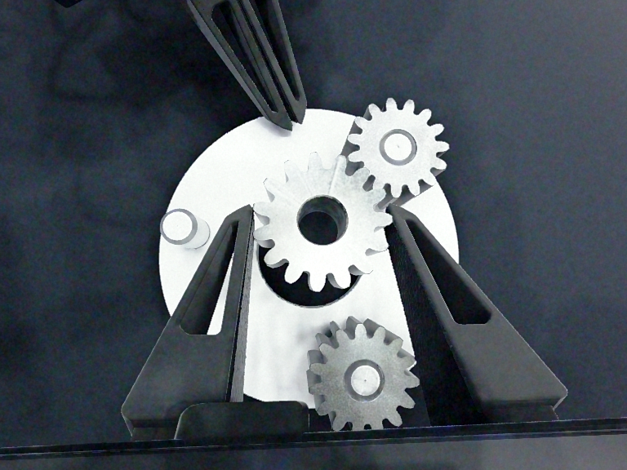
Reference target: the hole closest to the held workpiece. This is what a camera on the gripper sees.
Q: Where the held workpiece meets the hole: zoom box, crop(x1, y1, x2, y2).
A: crop(160, 80, 400, 320)
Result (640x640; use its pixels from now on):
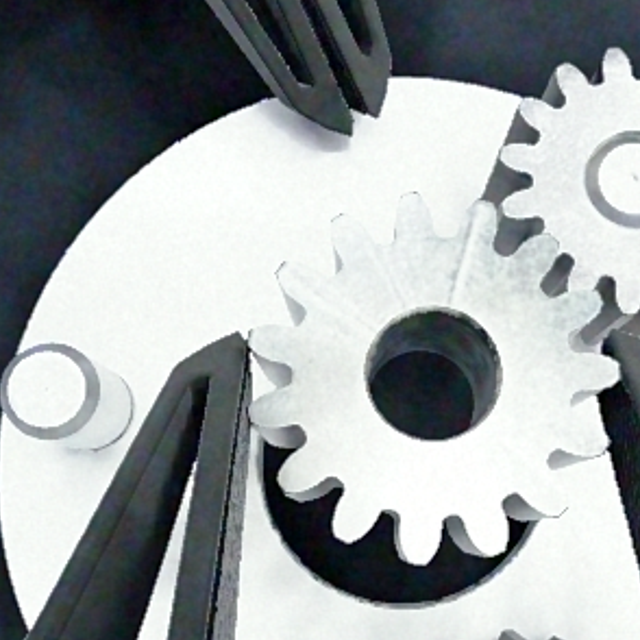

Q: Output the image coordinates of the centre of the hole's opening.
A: (405, 459)

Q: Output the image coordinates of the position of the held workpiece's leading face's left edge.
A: (266, 403)

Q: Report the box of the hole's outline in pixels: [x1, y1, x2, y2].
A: [259, 315, 550, 606]

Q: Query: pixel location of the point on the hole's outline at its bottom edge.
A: (405, 608)

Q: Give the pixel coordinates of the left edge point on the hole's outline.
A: (256, 458)

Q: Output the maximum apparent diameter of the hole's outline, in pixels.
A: 293 px

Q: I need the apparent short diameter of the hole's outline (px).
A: 289 px

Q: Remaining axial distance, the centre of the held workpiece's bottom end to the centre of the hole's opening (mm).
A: Unclear from nearly end-on: about 26 to 44 mm. A look from the side would help.

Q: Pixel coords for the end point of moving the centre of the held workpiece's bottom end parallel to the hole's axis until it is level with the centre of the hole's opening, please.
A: (408, 426)

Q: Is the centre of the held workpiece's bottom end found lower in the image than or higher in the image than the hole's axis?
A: higher

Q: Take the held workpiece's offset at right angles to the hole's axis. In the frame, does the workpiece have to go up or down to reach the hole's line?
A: It has to go down in the frame.

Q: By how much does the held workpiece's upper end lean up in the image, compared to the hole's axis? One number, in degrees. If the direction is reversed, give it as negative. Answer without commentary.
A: 1

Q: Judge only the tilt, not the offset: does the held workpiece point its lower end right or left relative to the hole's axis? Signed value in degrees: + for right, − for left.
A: 0

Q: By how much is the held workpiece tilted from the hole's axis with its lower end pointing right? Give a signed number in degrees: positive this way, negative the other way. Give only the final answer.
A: 0
